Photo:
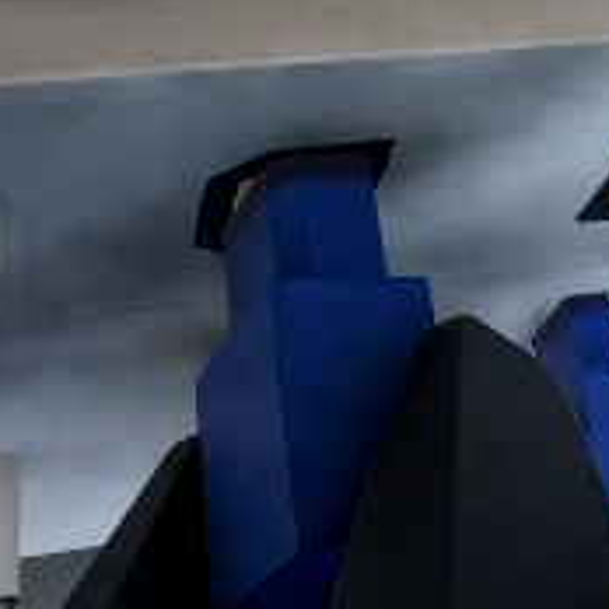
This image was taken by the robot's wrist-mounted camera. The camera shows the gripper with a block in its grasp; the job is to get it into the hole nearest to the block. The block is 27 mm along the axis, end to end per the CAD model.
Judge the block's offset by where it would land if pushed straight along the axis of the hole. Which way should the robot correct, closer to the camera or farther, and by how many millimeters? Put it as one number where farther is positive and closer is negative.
+9 mm
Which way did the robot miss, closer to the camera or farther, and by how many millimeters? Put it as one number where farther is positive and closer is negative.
-9 mm
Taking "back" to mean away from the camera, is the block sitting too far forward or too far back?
too far forward
